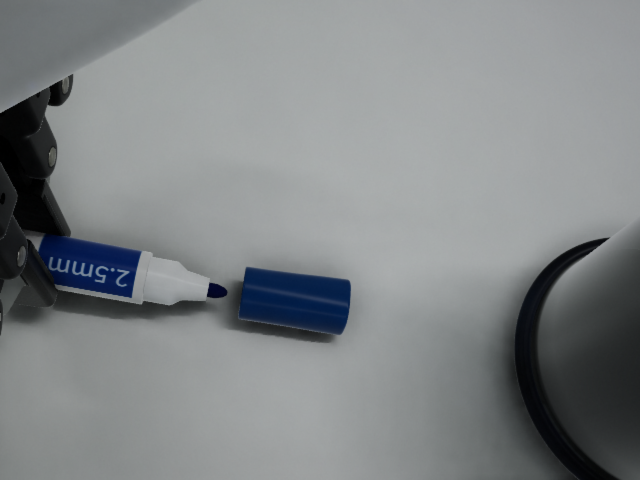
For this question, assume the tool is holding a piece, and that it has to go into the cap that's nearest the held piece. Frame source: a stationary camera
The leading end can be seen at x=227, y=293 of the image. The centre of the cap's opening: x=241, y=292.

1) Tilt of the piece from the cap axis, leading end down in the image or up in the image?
down
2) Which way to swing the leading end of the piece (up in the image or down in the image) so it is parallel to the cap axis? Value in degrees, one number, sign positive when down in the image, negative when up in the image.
-2
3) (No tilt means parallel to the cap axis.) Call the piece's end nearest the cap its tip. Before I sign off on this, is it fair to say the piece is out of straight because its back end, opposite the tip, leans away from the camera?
No
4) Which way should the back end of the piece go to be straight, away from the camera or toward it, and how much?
Away from the camera, 4 degrees.
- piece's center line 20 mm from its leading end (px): x=160, y=281
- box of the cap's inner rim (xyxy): [238, 270, 245, 314]
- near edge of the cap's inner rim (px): x=241, y=292
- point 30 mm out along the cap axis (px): x=142, y=278
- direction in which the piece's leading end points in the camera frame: [0.97, 0.19, 0.15]
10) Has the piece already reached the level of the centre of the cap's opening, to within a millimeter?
no
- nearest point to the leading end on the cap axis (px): x=228, y=290
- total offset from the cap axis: 3 mm
